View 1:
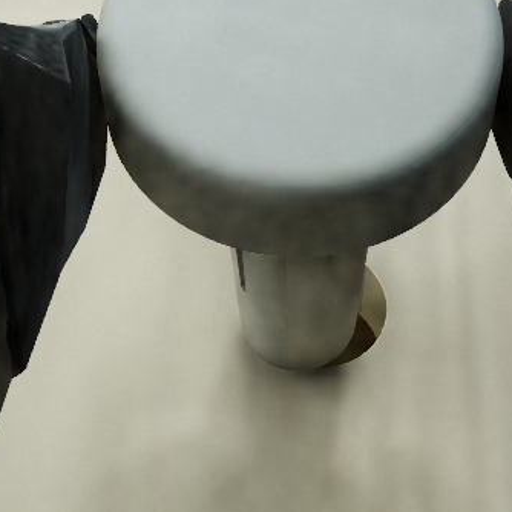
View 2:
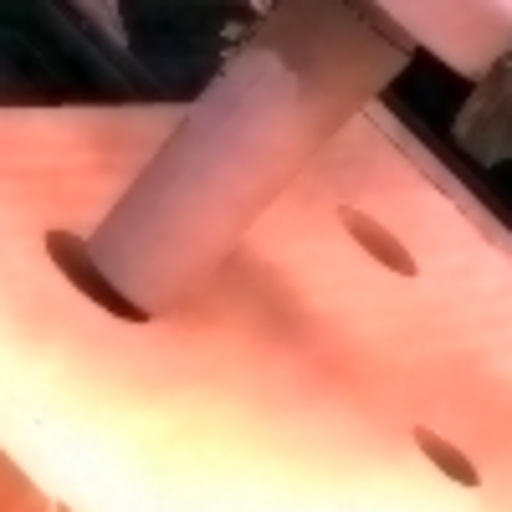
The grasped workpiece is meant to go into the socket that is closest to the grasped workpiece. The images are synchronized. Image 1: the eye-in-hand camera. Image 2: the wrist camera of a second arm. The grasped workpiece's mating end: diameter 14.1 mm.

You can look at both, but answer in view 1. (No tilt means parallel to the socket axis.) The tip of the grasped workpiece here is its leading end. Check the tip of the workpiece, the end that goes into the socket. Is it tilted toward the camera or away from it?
Away from it
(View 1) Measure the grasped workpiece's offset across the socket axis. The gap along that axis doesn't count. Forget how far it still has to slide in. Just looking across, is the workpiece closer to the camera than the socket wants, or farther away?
closer
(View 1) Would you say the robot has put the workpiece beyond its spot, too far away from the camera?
No
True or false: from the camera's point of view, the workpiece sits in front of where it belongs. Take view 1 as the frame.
True
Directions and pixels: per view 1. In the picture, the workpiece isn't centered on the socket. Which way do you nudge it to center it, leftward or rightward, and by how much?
Rightward, 2.4 mm
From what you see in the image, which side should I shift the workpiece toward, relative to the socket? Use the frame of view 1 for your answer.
The right
